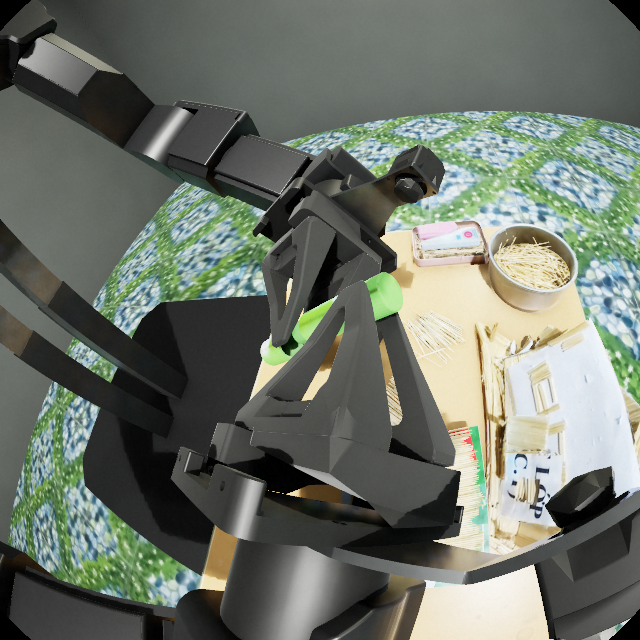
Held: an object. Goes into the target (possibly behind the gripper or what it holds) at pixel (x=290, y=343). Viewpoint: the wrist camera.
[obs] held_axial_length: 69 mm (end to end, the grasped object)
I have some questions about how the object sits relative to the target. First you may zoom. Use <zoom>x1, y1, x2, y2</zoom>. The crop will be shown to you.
<zoom>240, 290, 340, 390</zoom>
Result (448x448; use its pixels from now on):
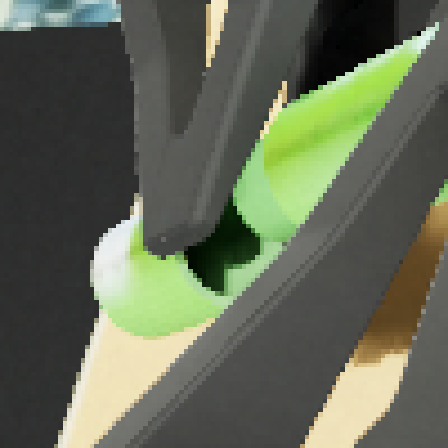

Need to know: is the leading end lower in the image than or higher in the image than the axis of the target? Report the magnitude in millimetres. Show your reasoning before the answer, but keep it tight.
Leading end at (276, 190), target at (227, 241)
Gap along the axis ≈ 12.1 mm
Pushed straight in, it lands at (228, 214)
Its miss has a component of 24.6 px toward the top of the picture
Scale that way ≈ 7.1 px/mm
Offset = 24.6 / 7.1 = 3.5 mm
Final answer: higher, 3.5 mm

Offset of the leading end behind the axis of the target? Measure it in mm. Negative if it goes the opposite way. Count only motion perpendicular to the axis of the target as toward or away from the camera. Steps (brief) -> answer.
Leading end at (276, 190), target at (227, 241)
Gap along the axis ≈ 12.1 mm
Pushed straight in, it lands at (228, 214)
Its miss has a component of 12.8 px away from the viewer
Scale that way ≈ 5.71 px/mm
Offset = 12.8 / 5.71 = 2.2 mm
Final answer: +2.2
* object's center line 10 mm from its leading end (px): (321, 169)
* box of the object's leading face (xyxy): [231, 139, 319, 243]
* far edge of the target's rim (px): (268, 222)
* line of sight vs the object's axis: 40°
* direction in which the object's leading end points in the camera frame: [-0.63, 0.30, 0.72]
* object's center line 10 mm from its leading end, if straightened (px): (320, 169)
